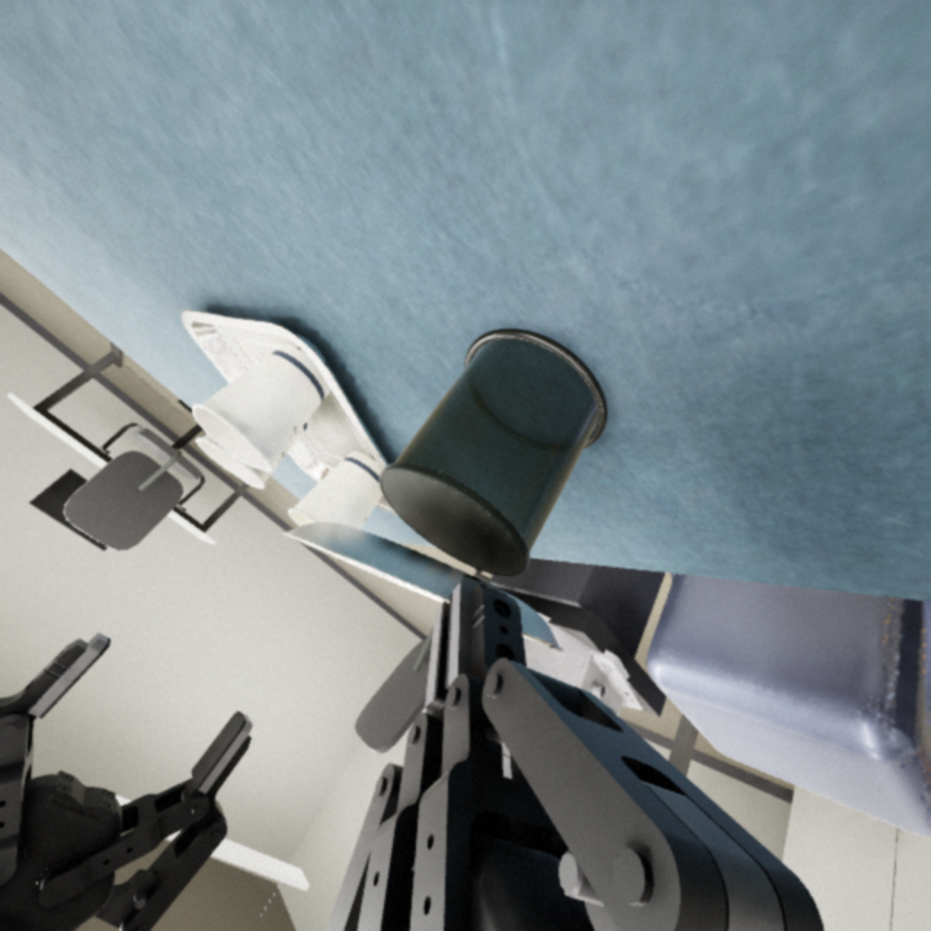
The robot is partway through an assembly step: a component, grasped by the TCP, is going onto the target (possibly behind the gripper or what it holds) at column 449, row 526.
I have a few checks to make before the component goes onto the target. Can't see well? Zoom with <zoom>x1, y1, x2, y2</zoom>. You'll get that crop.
<zoom>300, 330, 630, 660</zoom>
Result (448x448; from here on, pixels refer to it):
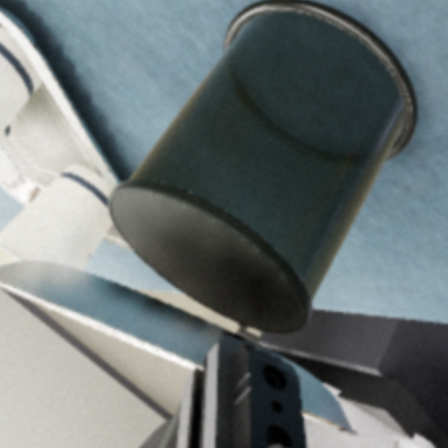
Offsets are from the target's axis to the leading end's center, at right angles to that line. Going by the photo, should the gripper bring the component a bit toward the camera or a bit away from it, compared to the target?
A bit toward the camera, 9 mm.
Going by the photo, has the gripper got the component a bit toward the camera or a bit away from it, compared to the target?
A bit away from the camera, 9 mm.
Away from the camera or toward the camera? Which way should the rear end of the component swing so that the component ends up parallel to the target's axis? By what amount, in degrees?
Toward, 10°
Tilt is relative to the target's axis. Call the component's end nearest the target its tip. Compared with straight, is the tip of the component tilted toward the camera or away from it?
The tip is tilted 10° toward the camera.
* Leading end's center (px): [179, 320]
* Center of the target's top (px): [202, 266]
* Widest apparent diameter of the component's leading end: 306 px
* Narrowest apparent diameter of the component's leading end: 22 px
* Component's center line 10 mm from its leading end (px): [168, 346]
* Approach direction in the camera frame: [0.51, -0.73, 0.45]
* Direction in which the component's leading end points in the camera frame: [0.38, -0.88, 0.29]
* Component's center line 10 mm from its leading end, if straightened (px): [164, 343]
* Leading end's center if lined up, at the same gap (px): [174, 309]
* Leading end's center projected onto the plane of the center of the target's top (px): [206, 278]
